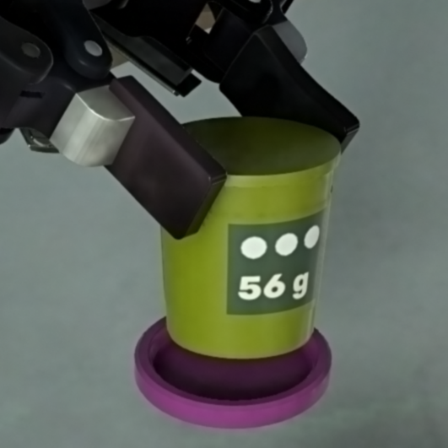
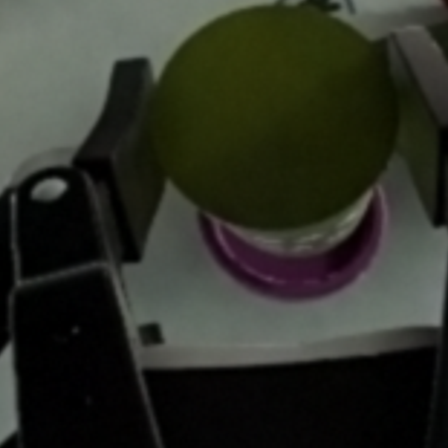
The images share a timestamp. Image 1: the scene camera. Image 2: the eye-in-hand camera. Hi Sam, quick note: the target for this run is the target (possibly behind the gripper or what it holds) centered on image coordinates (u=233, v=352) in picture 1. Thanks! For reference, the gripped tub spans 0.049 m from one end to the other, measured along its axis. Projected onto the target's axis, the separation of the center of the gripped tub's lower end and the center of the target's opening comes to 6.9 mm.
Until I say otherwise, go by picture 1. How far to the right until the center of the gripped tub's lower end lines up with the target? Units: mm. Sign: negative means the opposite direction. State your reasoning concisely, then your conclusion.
Bottom at (240, 332), target at (233, 352)
Gap along the axis ≈ 6.9 mm
Pushed straight in, it lands at (240, 355)
Its miss has a component of 6.9 px to the right
Scale that way ≈ 3.93 px/mm
Offset = 6.9 / 3.93 = 1.8 mm
=> -1.8

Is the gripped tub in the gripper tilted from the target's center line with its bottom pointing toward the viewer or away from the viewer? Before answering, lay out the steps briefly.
Bottom at (240, 332)
30 mm back along its center line: (241, 220)
If it were straight, that would be at (241, 231)
The difference has a component of 13.1 px away from the viewer
At about 2.11 px/mm, that's 13.1 / 2.11 = 6.2 mm
Its back end leans asin(6.2 / 30) = 12° that way, so its bottom points toward the viewer
=> toward
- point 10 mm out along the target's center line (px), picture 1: (233, 319)
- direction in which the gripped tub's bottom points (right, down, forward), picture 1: [-0.02, 0.93, 0.38]
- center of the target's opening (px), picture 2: (293, 206)
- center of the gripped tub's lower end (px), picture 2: (294, 187)
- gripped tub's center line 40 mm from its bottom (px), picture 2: (286, 126)
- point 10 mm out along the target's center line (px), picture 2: (297, 190)
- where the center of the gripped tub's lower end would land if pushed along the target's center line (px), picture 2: (291, 199)
